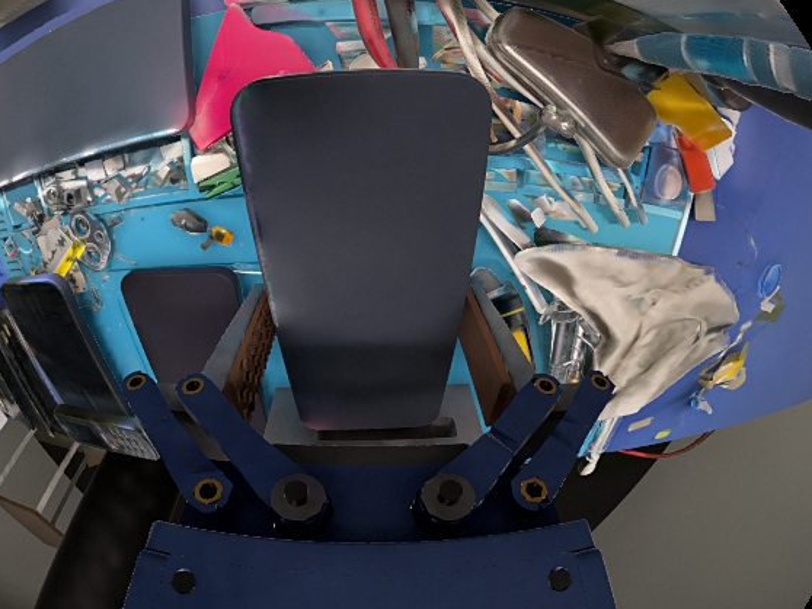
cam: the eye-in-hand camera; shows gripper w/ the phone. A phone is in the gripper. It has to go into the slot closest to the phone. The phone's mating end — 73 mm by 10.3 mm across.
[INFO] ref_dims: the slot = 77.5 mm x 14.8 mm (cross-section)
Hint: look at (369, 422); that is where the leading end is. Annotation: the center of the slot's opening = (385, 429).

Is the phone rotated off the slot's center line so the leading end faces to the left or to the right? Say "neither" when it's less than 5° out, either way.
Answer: neither
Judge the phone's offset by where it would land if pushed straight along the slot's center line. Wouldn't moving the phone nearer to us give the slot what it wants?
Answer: Yes
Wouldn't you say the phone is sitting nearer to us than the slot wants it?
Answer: No
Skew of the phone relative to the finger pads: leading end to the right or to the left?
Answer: Right
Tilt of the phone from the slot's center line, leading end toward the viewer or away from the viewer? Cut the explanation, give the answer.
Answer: Away
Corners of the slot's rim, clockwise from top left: (315, 419), (453, 416), (457, 436), (313, 440)
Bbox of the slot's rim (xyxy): [313, 416, 457, 440]
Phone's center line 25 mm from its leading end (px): (369, 395)
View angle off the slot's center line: 39°
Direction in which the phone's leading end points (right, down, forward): [0.06, 0.73, 0.68]
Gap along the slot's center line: 2 mm
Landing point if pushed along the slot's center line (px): (369, 424)
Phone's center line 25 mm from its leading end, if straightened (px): (369, 389)
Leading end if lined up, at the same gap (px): (385, 427)
